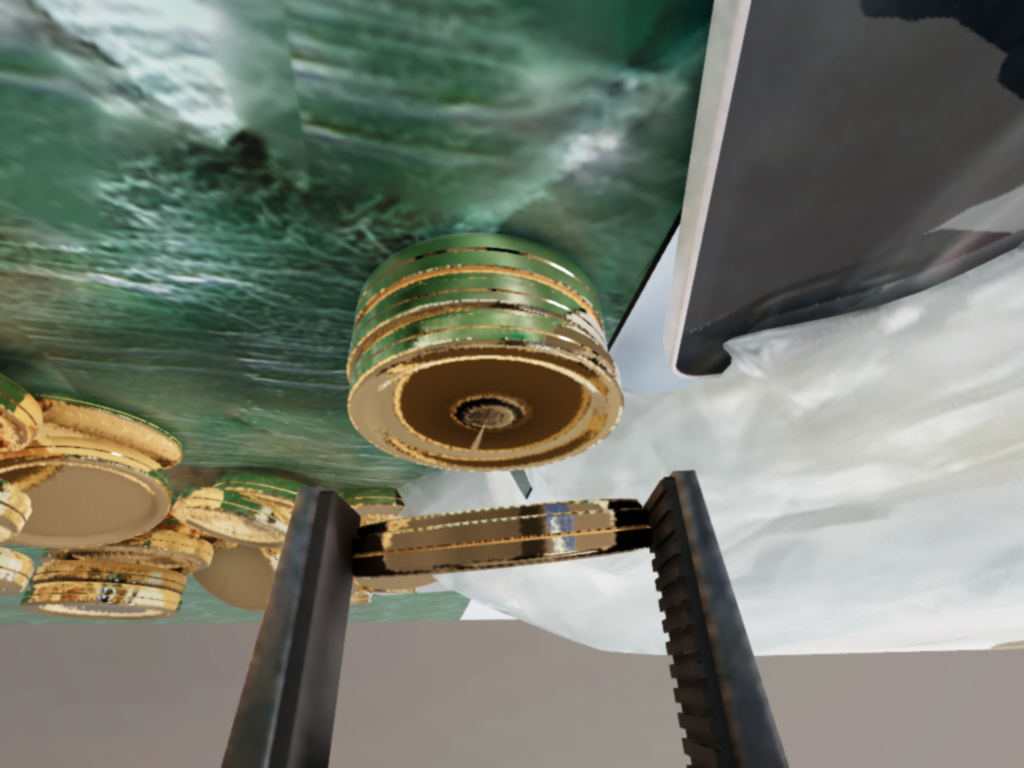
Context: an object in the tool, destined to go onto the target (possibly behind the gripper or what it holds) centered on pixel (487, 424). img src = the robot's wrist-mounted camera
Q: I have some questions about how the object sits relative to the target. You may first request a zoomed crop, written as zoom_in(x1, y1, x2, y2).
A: zoom_in(200, 120, 750, 670)
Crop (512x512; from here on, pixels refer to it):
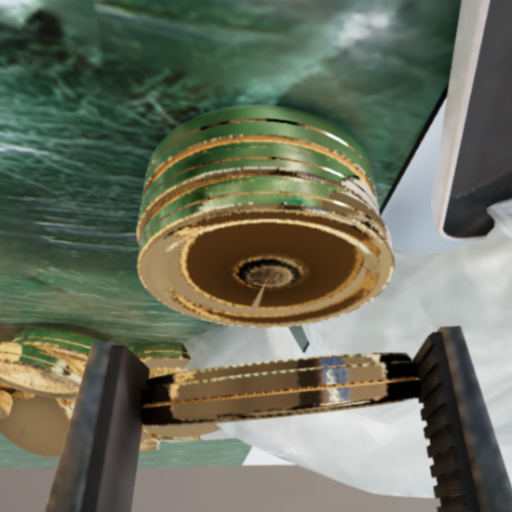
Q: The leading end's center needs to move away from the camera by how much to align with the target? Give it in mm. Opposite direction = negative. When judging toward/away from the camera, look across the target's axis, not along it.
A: -6.6
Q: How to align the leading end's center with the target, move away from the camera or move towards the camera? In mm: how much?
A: 6.6 mm towards
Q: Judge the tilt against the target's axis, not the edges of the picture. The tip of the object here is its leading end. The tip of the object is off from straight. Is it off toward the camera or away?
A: toward
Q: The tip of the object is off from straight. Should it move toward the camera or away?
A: away
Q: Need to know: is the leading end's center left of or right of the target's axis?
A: right
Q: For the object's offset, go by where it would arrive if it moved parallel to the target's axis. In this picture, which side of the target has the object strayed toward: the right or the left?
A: It has strayed toward the right.
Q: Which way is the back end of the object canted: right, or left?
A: It's canted right.
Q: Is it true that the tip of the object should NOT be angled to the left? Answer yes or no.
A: yes
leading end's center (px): (280, 368)
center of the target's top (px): (268, 283)
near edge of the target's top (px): (265, 209)
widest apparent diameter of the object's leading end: 265 px
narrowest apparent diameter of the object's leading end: 15 px
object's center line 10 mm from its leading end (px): (283, 406)
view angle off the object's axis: 87°
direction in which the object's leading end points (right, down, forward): [-0.10, -0.95, 0.31]
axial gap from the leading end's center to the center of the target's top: 23.3 mm
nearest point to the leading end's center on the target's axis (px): (268, 361)
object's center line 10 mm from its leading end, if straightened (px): (280, 405)
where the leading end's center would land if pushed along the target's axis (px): (278, 292)
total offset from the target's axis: 7.3 mm
